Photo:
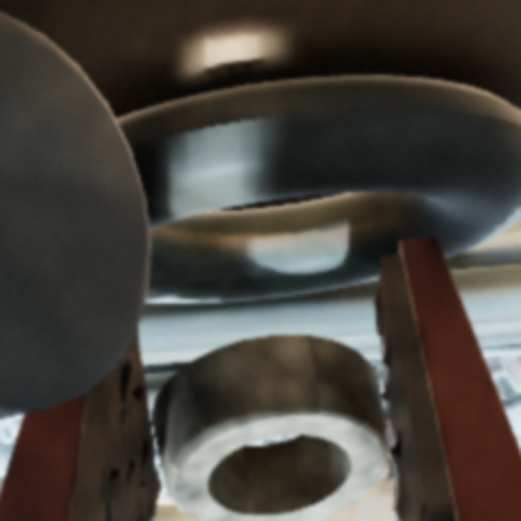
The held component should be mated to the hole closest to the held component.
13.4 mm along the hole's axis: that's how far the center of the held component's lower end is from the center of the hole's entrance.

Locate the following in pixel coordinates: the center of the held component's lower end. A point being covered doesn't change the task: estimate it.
[266, 406]
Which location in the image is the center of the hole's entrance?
[285, 249]
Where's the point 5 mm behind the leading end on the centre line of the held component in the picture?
[274, 448]
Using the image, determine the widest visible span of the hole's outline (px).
348
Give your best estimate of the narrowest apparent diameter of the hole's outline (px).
83
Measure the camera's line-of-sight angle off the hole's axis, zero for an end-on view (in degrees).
76
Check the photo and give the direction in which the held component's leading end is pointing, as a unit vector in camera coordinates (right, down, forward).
[-0.15, -0.76, 0.63]
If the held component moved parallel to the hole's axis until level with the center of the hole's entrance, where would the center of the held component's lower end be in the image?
[249, 275]
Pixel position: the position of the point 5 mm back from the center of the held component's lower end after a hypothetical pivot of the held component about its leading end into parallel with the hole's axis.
[272, 456]
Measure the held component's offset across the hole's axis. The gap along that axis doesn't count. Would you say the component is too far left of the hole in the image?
Yes
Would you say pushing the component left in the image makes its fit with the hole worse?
Yes
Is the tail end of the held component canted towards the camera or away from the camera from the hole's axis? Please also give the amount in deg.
26° towards
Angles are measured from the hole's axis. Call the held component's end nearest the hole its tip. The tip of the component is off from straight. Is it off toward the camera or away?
away
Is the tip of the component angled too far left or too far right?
Too far left
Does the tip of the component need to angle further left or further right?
Further right
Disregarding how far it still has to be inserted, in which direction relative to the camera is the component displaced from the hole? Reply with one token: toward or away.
away
